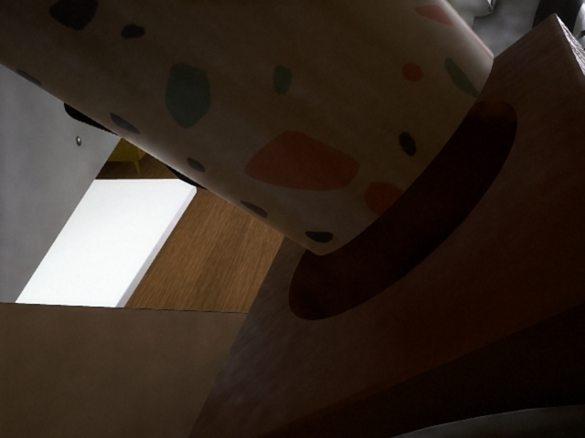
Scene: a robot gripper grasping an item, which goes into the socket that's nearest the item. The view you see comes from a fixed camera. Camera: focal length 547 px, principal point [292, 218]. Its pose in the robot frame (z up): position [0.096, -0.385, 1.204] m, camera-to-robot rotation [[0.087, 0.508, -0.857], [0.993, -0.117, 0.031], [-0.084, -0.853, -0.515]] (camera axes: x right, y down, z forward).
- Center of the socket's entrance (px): [389, 205]
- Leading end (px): [395, 154]
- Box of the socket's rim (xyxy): [289, 100, 517, 320]
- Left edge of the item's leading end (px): [315, 250]
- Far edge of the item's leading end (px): [379, 141]
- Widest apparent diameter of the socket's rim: 301 px
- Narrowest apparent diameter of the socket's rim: 101 px
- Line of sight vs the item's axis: 79°
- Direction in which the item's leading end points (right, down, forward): [0.78, 0.61, 0.13]
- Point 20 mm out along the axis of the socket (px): [333, 148]
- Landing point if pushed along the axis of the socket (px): [420, 180]
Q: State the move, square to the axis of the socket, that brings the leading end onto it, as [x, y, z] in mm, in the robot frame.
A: [-0.9, -7.2, -6.3]
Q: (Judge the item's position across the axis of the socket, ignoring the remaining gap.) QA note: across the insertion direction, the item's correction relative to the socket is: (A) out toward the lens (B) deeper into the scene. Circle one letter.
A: B
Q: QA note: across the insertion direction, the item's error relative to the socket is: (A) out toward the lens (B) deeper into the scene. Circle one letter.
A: A
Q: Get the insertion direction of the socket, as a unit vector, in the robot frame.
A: [0.21, 0.63, -0.75]
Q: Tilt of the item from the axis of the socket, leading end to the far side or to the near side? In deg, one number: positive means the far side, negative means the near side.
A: -5
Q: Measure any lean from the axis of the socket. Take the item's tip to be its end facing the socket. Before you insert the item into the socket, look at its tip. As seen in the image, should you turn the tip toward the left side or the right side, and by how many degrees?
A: The left side, 6 degrees
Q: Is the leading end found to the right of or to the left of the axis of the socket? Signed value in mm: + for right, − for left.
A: 9.3
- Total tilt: 8°
